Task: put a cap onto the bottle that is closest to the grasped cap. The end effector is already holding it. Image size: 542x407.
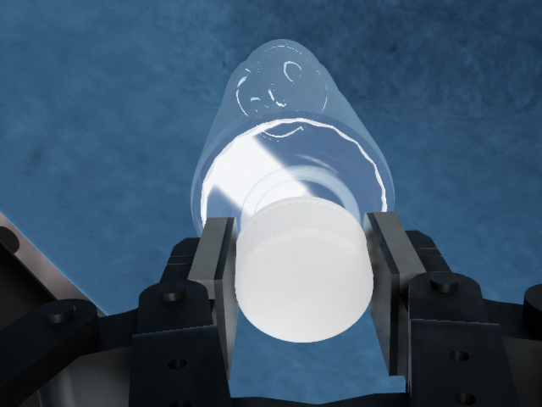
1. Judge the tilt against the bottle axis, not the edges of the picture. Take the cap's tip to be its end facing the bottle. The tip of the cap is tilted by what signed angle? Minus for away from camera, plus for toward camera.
+9°
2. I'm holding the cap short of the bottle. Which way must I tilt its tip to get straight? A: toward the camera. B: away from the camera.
B
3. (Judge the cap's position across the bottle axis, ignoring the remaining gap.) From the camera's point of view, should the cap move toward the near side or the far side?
Toward the near side.
